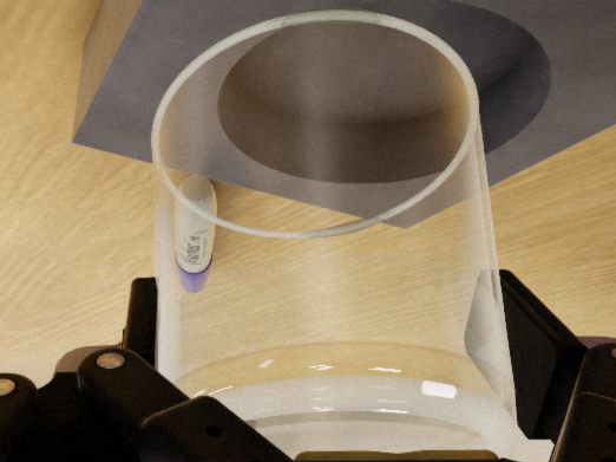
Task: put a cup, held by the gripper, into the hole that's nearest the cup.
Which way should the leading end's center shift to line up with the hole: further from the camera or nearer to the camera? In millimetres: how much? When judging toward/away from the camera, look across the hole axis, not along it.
10.1 mm further
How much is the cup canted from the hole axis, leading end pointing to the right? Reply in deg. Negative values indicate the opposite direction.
-5
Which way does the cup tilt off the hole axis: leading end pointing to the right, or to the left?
left
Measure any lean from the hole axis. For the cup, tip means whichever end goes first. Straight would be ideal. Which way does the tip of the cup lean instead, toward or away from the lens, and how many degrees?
Away from the lens, 11°
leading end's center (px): [309, 141]
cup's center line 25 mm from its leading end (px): [314, 220]
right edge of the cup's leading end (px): [478, 122]
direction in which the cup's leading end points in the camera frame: [0.04, -0.90, 0.43]
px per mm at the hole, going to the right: 3.8
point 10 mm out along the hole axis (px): [374, 144]
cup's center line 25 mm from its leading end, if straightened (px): [306, 230]
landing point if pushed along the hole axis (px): [311, 94]
